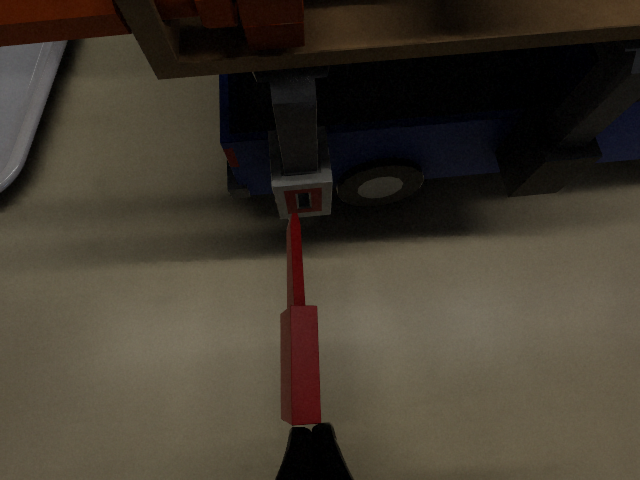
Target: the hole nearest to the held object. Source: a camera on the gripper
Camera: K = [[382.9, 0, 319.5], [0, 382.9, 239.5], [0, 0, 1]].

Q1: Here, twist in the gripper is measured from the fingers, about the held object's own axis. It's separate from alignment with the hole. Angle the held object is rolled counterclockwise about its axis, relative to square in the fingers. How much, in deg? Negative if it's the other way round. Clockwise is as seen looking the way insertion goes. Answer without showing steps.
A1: -16
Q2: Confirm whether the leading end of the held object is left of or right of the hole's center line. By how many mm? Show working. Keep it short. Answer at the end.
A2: Leading end at [293, 215], hole at [303, 201]
Gap along the axis ≈ 5.8 mm
Pushed straight in, it lands at [292, 202]
Its miss has a component of 11.7 px left
Scale that way ≈ 2.55 px/mm
Offset = 11.7 / 2.55 = 4.6 mm
=> Left, 4.6 mm
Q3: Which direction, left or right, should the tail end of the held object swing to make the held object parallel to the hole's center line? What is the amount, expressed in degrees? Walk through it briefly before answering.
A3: Leading end at [293, 215]
50 mm back along its center line: [295, 349]
If it were straight, that would be at [303, 349]
The difference has a component of 8.6 px left
At about 2.91 px/mm, that's 8.6 / 2.91 = 3.0 mm
Its tail end leans asin(3.0 / 50) = 3° that way, so its leading end points right
=> Right, 3 deg
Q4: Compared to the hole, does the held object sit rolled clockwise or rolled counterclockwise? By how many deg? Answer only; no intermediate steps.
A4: Clockwise, 16 deg
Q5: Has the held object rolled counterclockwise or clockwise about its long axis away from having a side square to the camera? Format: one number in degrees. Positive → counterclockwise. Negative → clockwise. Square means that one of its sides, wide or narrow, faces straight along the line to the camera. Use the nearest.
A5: -13
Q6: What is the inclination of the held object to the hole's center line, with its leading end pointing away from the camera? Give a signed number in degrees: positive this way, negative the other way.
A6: 0
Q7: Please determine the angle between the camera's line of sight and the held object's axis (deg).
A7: 67 deg
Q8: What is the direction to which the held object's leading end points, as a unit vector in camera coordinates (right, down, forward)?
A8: [-0.04, -0.95, 0.32]
